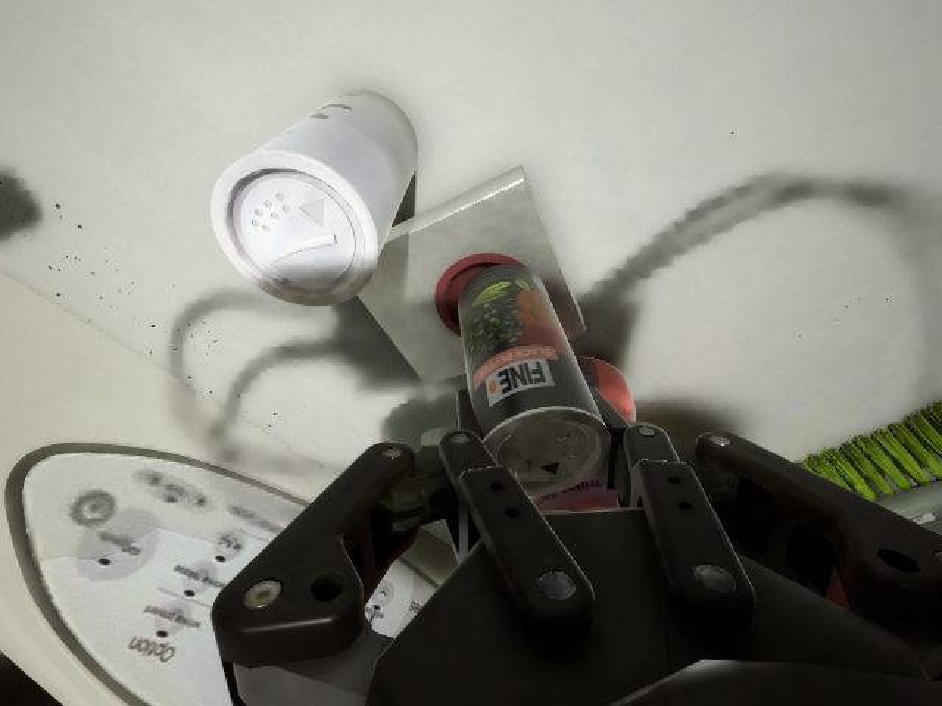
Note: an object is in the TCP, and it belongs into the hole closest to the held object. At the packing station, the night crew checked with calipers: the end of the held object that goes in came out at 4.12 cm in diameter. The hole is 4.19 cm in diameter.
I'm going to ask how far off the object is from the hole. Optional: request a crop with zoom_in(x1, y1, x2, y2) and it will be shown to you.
zoom_in(320, 230, 610, 520)
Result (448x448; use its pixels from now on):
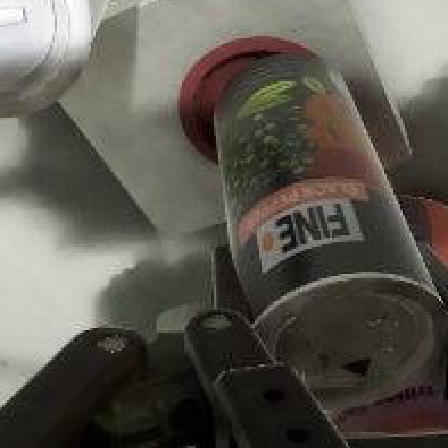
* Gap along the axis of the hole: 4.6 mm
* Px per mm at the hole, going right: 3.3
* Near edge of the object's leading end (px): x=283, y=53
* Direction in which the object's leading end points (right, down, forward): [-0.09, -0.63, 0.77]
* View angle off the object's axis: 34 deg
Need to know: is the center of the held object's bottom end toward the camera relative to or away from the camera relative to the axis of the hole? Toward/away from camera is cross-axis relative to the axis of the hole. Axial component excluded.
Toward
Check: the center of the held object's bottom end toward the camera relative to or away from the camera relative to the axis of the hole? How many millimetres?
Toward, 1.9 mm
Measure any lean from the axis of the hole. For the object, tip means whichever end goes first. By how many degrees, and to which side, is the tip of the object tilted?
8° to the left
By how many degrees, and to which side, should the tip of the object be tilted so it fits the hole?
8° to the right
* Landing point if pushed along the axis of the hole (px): x=282, y=106
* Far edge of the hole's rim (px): x=260, y=164
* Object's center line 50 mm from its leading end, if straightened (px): x=283, y=229
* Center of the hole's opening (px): x=260, y=111
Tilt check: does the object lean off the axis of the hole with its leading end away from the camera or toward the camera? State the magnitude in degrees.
Away, 1 deg
